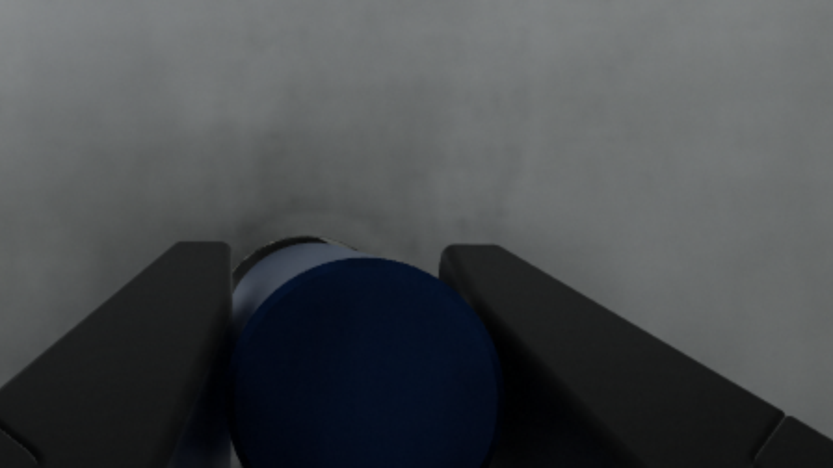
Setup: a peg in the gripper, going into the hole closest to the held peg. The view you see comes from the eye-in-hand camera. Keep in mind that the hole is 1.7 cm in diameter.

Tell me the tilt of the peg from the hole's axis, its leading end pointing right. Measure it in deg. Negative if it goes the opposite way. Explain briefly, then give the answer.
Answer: Leading end at x=313, y=333
30 mm back along its center line: x=340, y=366
If it were straight, that would be at x=393, y=382
The difference has a component of 52.3 px left
At about 14.19 px/mm, that's 52.3 / 14.19 = 3.7 mm
Its back end leans asin(3.7 / 30) = 7° that way, so its leading end points right
Answer: 7
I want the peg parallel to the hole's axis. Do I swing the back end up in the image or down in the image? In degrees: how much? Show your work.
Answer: Leading end at x=313, y=333
30 mm back along its center line: x=340, y=366
If it were straight, that would be at x=393, y=382
The difference has a component of 16.9 px up in the image
At about 14.63 px/mm, that's 16.9 / 14.63 = 1.2 mm
Its back end leans asin(1.2 / 30) = 2° that way, so its leading end points down in the image
Answer: down, 2 deg
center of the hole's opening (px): x=306, y=332
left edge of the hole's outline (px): x=210, y=334
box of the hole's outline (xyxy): [211, 236, 400, 429]
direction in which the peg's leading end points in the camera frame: [-0.03, 0.10, 0.99]
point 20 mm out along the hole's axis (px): x=353, y=362
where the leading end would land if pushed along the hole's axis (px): x=309, y=330
